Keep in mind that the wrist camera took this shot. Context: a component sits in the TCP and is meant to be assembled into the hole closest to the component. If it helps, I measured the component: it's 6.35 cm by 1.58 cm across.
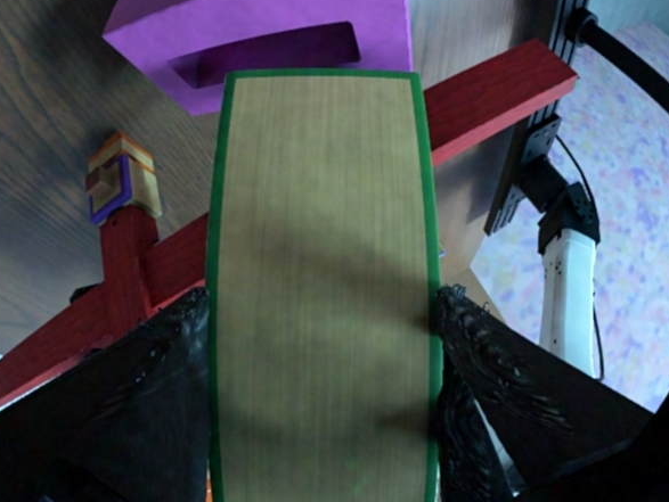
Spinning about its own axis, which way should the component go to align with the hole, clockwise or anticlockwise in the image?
It should go anticlockwise.
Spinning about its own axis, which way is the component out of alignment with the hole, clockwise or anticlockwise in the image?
It's out clockwise.
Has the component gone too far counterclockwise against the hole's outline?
No
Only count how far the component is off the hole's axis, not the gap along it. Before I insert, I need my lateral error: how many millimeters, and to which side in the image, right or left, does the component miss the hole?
23 mm, right
